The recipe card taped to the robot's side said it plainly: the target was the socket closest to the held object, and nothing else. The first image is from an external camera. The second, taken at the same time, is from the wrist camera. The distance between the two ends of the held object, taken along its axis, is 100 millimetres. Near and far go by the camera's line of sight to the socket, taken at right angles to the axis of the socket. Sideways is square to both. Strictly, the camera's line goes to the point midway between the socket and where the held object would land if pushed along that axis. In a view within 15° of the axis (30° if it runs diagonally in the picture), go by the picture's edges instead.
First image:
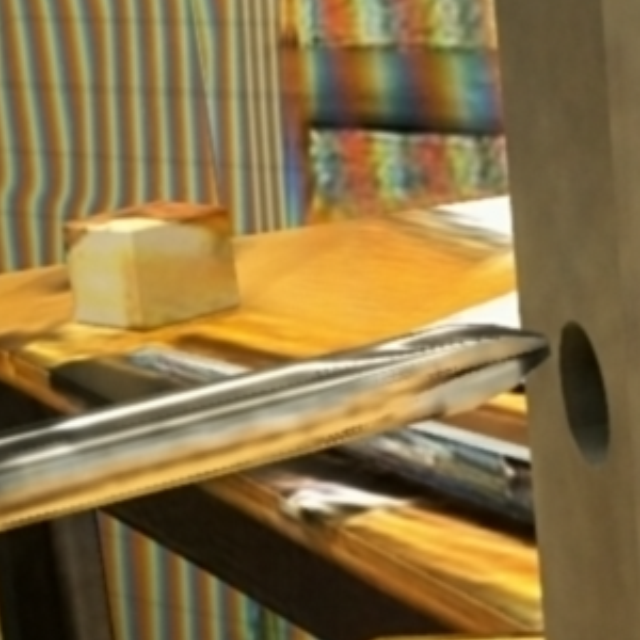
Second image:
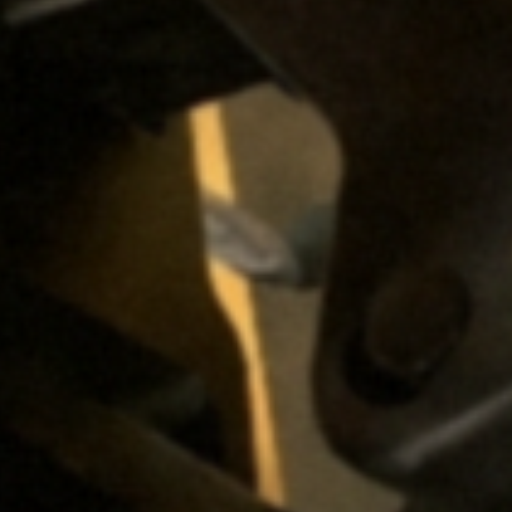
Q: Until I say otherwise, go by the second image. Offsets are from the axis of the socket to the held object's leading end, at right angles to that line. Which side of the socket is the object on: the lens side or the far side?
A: the lens side

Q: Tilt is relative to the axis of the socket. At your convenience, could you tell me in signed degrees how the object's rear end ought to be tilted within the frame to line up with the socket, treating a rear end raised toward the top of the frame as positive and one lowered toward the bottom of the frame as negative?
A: -3°

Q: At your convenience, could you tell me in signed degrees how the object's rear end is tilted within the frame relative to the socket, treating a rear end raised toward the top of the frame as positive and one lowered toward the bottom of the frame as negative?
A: +3°

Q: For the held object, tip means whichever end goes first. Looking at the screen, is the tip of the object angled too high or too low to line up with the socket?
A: Too low

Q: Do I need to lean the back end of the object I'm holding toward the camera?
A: Yes.

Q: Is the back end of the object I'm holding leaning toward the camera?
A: No.

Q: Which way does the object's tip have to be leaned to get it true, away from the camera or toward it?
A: Away

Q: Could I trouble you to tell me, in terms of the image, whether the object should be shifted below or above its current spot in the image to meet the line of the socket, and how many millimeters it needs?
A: Above, 3.8 mm

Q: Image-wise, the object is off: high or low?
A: Low
